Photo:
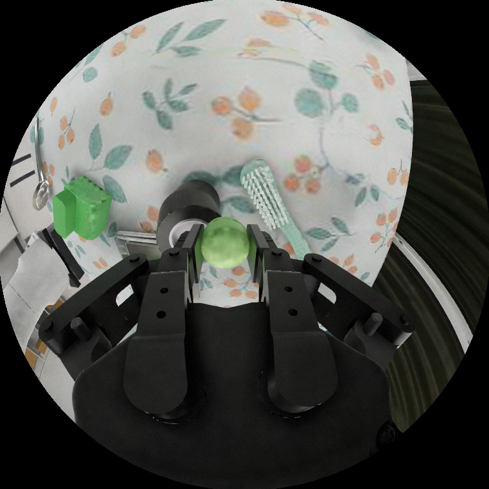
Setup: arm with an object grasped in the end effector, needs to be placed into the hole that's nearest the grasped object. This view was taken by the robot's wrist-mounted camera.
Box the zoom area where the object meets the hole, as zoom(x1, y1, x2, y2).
zoom(120, 150, 310, 340)
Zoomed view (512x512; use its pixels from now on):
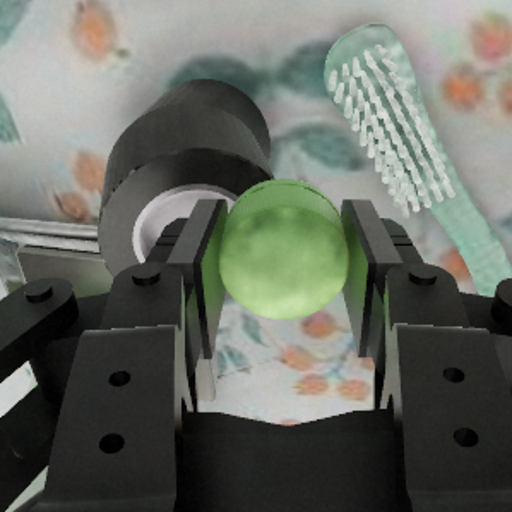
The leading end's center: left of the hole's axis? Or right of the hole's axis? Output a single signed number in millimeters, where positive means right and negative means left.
23.6
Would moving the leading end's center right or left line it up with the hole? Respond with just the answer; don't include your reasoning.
left
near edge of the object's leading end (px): (273, 178)
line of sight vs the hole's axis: 37.2°
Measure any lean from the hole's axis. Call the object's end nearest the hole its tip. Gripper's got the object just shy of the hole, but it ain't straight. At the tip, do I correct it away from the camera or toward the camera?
Toward
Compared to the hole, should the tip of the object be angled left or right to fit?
Left.
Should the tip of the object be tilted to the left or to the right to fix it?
The tip should be tilted to the left.
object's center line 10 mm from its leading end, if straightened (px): (294, 259)
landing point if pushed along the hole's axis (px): (268, 198)
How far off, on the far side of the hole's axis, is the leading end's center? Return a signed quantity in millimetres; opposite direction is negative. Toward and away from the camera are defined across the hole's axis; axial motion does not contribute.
-6.4
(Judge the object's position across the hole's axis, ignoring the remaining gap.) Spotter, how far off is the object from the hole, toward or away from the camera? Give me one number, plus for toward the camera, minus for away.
+6.4 mm
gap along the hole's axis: 17.6 mm
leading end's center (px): (283, 234)
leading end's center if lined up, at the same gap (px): (201, 279)
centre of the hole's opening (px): (194, 238)
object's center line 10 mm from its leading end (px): (284, 253)
